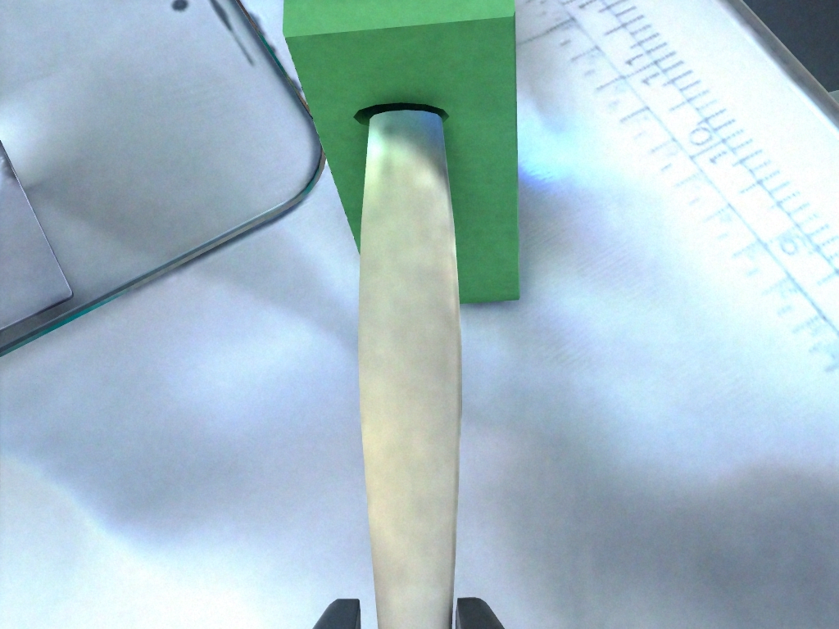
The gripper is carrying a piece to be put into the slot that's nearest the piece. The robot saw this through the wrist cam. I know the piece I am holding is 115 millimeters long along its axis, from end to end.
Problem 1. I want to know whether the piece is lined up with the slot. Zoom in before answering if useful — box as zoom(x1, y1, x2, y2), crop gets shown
zoom(160, 0, 560, 400)
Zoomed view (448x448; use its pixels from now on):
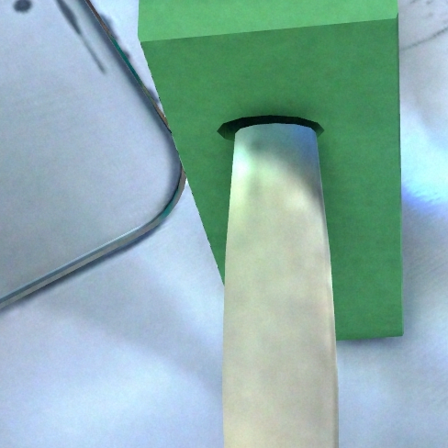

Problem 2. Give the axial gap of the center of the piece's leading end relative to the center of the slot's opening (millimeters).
2.7

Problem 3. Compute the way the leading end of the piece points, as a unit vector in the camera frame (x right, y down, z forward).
[-0.02, -0.91, 0.41]

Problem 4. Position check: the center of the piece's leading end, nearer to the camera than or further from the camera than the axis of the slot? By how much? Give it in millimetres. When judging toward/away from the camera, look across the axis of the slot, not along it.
3.3 mm nearer

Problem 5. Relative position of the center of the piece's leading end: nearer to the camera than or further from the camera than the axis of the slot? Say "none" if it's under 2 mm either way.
nearer

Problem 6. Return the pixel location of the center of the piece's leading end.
(275, 132)

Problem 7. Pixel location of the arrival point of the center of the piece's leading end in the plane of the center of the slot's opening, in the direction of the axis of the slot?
(275, 115)

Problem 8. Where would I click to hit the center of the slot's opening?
(270, 130)

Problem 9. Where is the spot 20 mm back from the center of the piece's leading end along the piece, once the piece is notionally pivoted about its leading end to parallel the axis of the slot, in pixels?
(279, 274)
